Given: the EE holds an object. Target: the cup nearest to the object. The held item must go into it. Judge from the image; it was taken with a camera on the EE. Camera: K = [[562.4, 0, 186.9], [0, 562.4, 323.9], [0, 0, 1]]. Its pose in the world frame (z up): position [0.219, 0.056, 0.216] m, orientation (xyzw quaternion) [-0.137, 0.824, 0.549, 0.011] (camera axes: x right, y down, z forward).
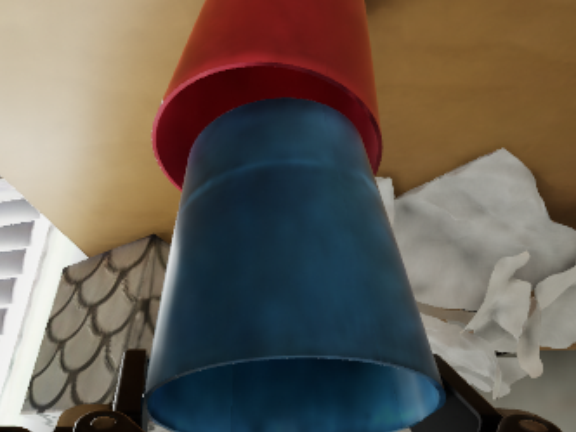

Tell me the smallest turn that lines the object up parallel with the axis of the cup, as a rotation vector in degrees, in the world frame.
[-4, 8, 0]
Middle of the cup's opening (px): (262, 156)
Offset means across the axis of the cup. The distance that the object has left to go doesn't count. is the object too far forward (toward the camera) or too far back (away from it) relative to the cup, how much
too far forward, 3.7 mm
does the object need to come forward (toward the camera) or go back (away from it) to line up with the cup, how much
back, 3.7 mm
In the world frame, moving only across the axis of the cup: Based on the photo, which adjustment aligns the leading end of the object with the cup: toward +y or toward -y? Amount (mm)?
4.5 mm +y
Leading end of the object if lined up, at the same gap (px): (260, 171)
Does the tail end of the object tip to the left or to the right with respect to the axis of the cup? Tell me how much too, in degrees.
8.5 degrees right
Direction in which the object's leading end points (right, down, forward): [0.02, -0.90, 0.44]
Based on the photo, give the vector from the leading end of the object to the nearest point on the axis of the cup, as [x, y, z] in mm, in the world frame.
[3.0, 4.5, 0.0]
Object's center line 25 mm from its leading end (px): (277, 228)
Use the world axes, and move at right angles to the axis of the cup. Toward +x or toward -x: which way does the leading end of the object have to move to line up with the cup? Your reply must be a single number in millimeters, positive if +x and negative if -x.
3.0
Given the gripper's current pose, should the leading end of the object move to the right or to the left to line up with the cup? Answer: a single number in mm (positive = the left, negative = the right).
4.0
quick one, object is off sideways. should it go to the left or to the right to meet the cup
to the left
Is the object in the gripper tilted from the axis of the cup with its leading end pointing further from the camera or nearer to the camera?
Further
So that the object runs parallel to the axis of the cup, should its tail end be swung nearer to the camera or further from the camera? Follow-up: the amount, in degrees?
1.9 degrees further
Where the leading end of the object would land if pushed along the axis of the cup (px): (275, 150)
